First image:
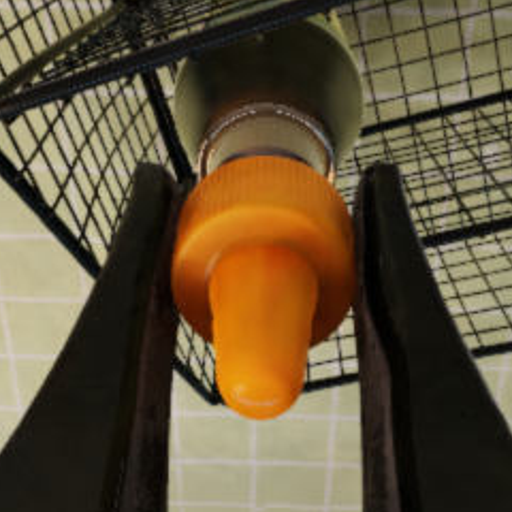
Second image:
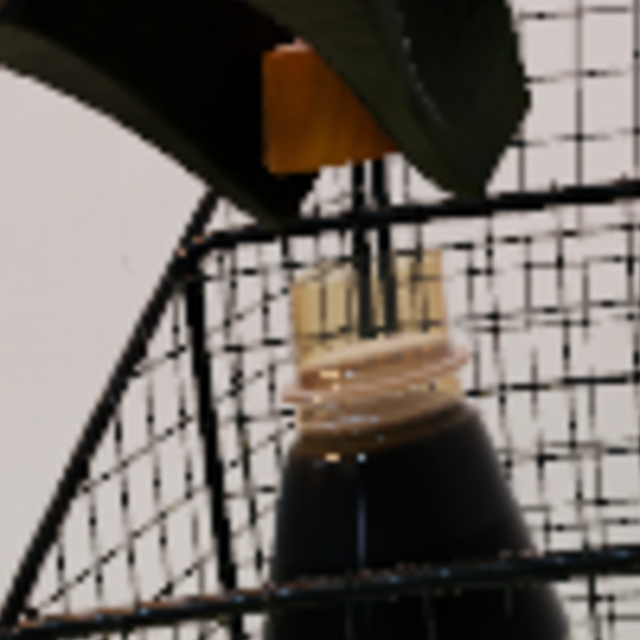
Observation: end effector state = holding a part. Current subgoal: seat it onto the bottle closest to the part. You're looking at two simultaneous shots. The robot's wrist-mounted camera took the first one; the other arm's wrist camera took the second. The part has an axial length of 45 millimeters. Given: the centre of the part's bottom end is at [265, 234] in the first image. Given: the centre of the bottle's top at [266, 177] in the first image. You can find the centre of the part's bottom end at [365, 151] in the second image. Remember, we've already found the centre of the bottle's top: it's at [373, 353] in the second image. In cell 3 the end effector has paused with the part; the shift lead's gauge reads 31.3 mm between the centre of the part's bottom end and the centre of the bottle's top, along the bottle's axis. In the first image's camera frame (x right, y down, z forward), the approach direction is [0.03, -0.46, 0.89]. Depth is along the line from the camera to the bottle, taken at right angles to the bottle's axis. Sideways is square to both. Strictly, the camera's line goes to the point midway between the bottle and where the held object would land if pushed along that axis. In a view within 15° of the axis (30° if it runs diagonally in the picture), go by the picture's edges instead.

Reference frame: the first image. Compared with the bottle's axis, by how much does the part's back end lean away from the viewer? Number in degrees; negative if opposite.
1

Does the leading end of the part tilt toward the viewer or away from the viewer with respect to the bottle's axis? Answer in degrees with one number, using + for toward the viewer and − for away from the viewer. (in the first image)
1

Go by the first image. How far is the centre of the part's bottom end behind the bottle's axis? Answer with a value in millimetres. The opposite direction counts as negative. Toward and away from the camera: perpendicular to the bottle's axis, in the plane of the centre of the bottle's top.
-1.9

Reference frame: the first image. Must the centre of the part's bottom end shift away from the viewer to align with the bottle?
yes
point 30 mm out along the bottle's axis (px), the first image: [264, 240]
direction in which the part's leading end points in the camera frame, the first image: [0.03, -0.48, 0.88]
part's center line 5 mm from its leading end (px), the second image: [362, 119]
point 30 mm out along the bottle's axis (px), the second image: [356, 161]
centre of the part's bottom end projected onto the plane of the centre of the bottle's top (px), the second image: [382, 350]
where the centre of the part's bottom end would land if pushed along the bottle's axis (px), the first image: [267, 169]

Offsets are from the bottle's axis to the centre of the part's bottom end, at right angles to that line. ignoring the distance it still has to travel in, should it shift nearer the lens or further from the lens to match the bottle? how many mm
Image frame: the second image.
nearer the lens, 1.3 mm

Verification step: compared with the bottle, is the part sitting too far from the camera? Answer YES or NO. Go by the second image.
YES

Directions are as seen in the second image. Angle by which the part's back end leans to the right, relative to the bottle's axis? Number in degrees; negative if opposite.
-1

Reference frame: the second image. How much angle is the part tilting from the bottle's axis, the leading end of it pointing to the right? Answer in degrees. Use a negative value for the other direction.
1
